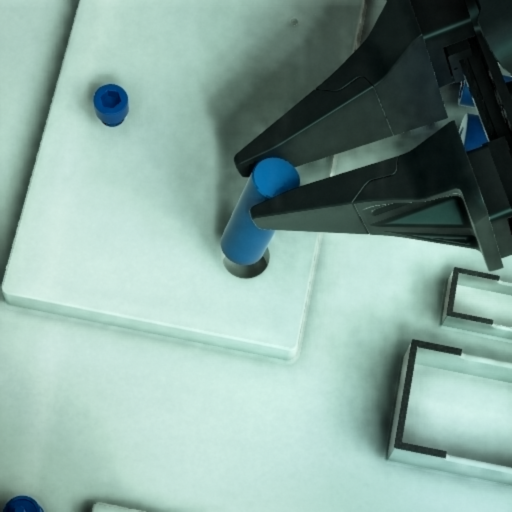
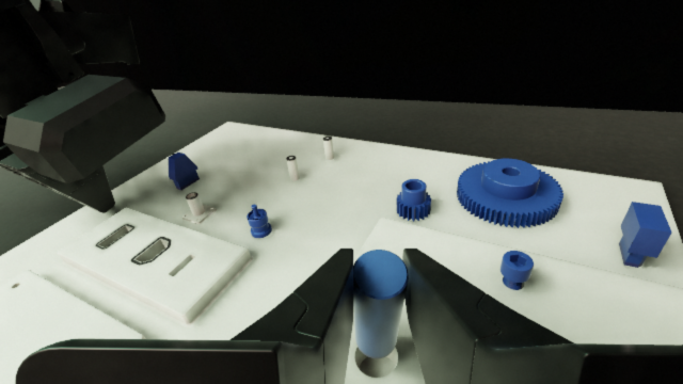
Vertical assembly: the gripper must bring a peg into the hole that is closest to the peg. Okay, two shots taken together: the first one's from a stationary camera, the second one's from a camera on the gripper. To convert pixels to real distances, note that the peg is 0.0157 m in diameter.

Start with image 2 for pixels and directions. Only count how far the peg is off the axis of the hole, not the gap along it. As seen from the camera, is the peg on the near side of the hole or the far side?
far
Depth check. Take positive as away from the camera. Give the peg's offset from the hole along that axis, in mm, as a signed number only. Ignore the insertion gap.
+1.5
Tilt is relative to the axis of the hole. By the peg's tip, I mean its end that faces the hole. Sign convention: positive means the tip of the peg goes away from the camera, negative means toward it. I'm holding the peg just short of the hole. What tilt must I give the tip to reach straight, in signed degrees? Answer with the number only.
-12
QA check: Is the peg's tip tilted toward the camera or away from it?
The tip is tilted 12° away from the camera.
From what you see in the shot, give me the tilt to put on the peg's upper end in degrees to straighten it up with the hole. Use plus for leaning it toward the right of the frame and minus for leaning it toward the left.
-3°
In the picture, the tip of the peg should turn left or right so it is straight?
right
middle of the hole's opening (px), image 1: [245, 255]
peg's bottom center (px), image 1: [242, 245]
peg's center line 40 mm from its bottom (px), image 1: [269, 191]
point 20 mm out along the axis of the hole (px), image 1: [247, 235]
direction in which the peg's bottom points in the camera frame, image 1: [-0.23, 0.43, 0.87]
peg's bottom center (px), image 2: [375, 337]
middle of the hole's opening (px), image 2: [376, 355]
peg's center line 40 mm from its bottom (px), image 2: [379, 287]
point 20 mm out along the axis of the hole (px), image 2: [373, 325]
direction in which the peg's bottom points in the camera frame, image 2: [0.05, 0.68, 0.73]
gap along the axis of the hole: 10.4 mm
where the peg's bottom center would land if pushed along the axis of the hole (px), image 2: [377, 352]
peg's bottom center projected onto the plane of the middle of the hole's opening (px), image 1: [241, 255]
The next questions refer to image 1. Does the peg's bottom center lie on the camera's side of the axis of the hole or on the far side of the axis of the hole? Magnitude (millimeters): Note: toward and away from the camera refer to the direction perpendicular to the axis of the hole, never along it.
camera's side, 0.2 mm
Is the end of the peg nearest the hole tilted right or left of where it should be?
left
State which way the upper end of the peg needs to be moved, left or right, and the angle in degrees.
Left, 10 degrees
